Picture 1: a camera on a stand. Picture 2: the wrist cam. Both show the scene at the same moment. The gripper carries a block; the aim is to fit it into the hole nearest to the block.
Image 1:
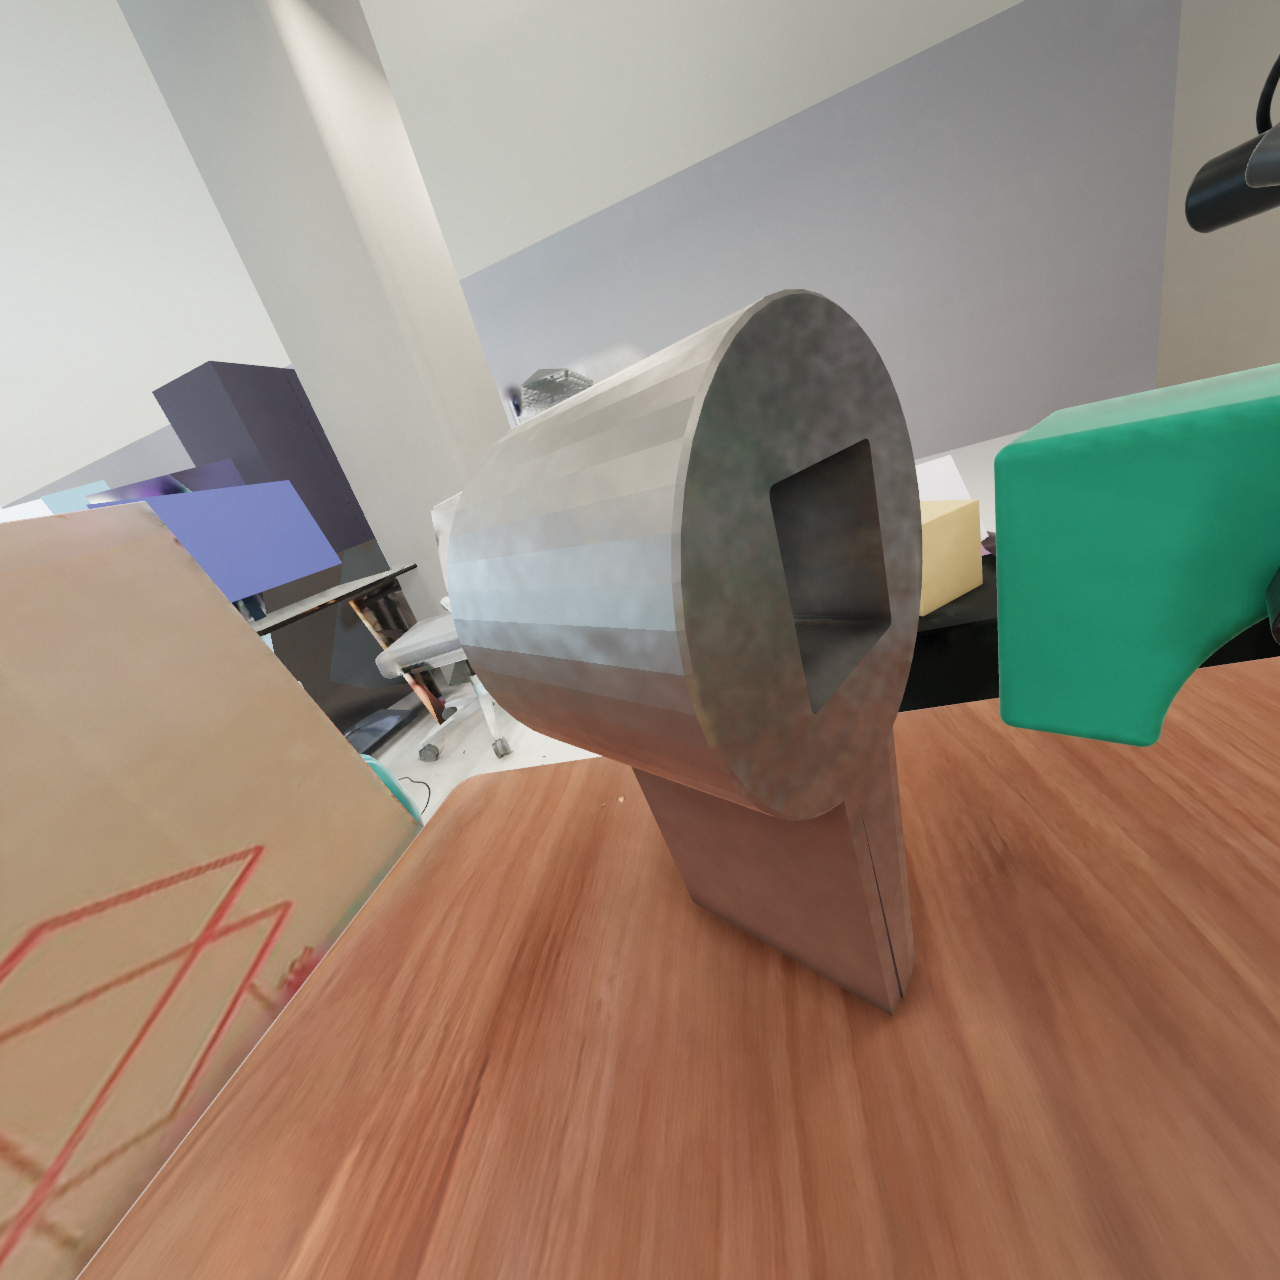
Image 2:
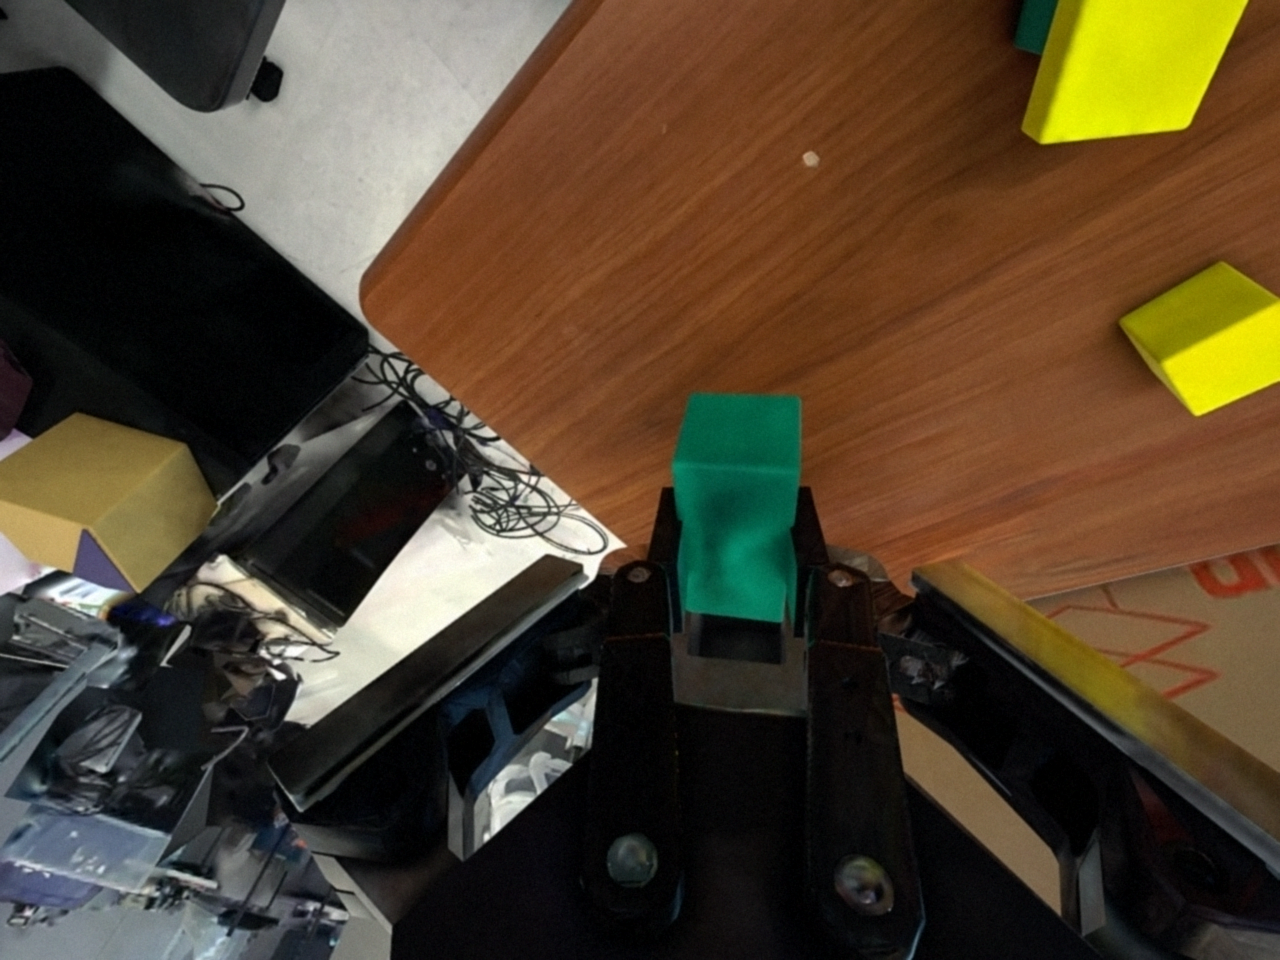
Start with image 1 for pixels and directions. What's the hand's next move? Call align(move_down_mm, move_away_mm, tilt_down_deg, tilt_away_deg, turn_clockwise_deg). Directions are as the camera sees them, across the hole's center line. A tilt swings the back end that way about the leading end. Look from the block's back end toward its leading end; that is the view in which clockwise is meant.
align(0.1, 0.1, -1, 1, -2)
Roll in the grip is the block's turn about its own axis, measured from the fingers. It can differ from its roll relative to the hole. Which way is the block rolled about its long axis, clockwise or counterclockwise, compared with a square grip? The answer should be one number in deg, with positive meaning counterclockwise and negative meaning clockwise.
-6
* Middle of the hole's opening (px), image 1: [842, 569]
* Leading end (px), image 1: [1024, 559]
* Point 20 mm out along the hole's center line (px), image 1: [1005, 561]
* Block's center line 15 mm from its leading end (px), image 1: [1219, 551]
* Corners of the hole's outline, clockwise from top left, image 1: [767, 487], [868, 436], [892, 623], [813, 718]
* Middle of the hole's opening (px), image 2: [737, 616]
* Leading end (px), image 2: [737, 578]
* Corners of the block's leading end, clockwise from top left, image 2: [698, 538], [785, 546], [782, 624], [685, 612]
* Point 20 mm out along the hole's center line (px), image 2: [737, 581]
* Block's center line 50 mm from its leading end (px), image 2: [738, 458]
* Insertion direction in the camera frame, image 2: [0.13, 0.73, 0.67]
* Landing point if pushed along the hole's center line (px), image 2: [737, 616]
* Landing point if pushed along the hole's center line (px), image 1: [842, 568]
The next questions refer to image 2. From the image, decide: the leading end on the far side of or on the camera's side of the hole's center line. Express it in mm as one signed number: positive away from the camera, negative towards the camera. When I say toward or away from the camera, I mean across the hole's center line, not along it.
0
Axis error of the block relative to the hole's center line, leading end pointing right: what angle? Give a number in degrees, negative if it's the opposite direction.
-1
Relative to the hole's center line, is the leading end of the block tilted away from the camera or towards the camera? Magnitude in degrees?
0 deg
